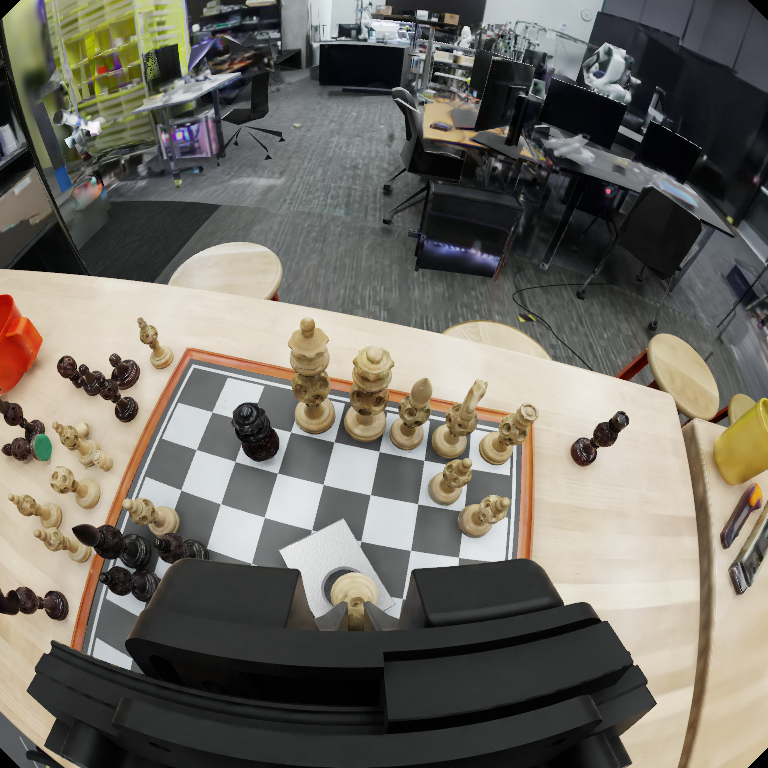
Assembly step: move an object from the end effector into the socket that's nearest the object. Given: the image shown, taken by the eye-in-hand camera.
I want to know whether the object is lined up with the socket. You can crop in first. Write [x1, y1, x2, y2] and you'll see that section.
[300, 520, 430, 650]
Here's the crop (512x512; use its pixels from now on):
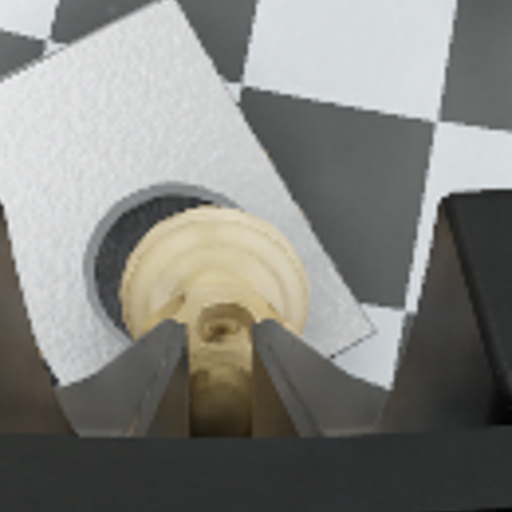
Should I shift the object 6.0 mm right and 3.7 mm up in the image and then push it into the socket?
Not yet. That move goes the wrong way. Tilt the object's top 12° up in the image, pivoting on its leading end. Move the object 6.0 mm left and 3.7 mm up in the image. Then slide it straight in.
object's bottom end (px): (214, 295)
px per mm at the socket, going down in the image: 5.9
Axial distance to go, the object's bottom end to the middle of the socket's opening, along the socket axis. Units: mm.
Hard to tell from nearly end-on: roughly 2 to 28 mm. A side view would settle it.
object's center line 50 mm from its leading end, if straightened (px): (221, 295)
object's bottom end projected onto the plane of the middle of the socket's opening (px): (213, 295)
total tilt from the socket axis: 12°
